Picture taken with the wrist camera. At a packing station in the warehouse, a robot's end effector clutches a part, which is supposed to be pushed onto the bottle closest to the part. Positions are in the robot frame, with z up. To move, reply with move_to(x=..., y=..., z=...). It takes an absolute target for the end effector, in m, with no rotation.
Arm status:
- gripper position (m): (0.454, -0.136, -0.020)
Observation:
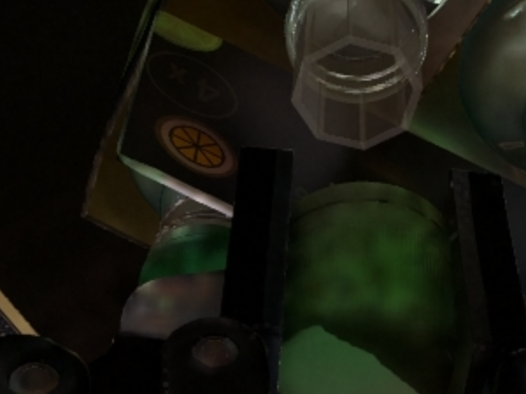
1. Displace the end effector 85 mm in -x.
move_to(x=0.369, y=-0.136, z=-0.020)

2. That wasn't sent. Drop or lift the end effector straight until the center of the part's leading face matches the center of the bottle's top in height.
move_to(x=0.454, y=-0.136, z=-0.047)
